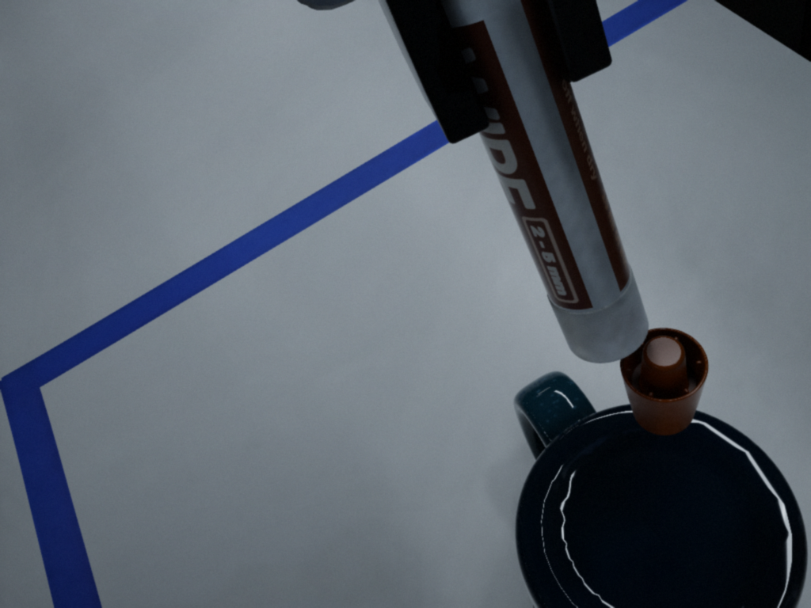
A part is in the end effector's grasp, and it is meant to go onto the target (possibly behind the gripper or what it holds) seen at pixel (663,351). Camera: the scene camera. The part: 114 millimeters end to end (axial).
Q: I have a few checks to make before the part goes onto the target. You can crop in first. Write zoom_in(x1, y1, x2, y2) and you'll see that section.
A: zoom_in(480, 210, 720, 450)
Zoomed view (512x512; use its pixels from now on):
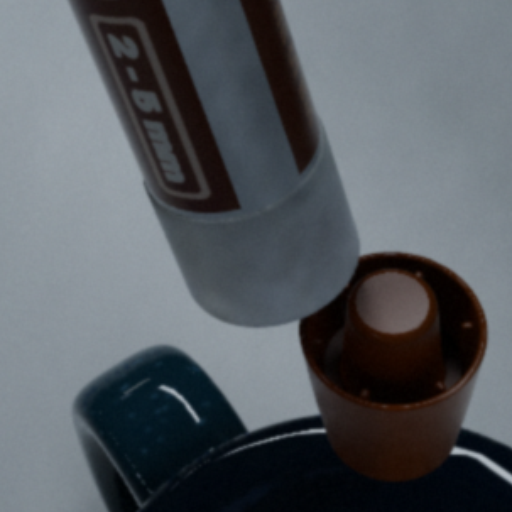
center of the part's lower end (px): (272, 260)
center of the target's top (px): (392, 302)
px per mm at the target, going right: 10.3
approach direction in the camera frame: [0.25, 0.53, 0.81]
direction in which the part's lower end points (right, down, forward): [0.40, 0.67, 0.63]
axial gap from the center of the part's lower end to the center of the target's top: 4 mm
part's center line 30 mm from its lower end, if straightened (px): (253, 89)
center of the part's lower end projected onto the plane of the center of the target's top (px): (274, 279)

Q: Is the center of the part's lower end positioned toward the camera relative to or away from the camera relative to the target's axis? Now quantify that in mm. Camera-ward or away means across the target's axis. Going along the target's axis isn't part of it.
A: away, 3 mm

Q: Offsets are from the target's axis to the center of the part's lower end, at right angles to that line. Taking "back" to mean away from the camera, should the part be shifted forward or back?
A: forward

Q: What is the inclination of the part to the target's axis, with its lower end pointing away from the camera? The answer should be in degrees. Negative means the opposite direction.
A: -11

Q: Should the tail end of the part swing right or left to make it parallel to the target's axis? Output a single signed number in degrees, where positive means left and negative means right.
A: -10

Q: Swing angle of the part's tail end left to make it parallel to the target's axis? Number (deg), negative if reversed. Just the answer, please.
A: -10
